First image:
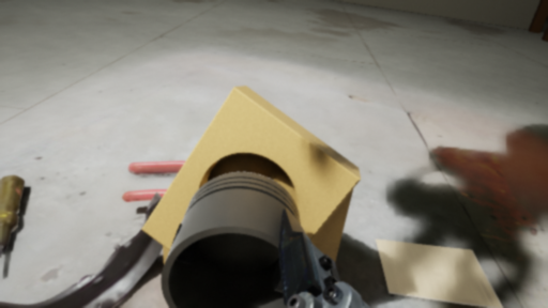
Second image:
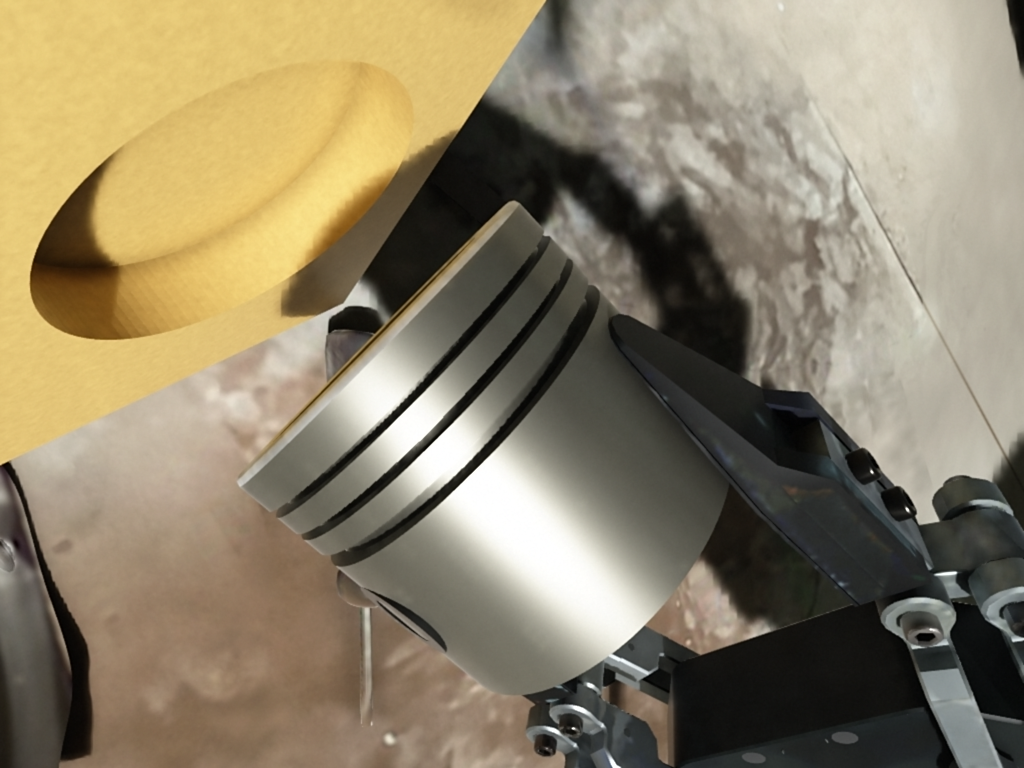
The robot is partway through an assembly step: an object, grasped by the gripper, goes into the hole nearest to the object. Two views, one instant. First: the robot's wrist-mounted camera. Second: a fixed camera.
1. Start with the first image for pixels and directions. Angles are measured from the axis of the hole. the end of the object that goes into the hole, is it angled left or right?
left
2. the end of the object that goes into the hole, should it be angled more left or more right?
right
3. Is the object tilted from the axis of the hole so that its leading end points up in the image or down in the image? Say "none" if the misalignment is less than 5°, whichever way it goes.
Up
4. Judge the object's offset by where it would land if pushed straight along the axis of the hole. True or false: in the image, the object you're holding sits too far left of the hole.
False
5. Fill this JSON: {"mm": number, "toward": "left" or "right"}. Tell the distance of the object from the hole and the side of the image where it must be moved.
{"mm": 4.6, "toward": "left"}
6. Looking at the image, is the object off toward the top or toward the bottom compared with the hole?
It's off toward the bottom of the image.
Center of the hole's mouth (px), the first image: [246, 202]
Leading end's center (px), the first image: [243, 221]
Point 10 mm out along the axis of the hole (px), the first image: [242, 208]
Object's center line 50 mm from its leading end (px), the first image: [234, 287]
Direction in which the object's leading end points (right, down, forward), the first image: [0.01, -0.39, 0.92]
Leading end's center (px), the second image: [377, 334]
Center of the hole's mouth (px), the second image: [251, 218]
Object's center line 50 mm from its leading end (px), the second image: [584, 531]
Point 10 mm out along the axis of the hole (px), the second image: [290, 269]
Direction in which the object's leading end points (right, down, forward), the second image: [-0.69, -0.69, -0.22]
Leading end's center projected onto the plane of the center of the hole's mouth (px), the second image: [279, 206]
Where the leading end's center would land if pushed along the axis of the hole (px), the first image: [254, 205]
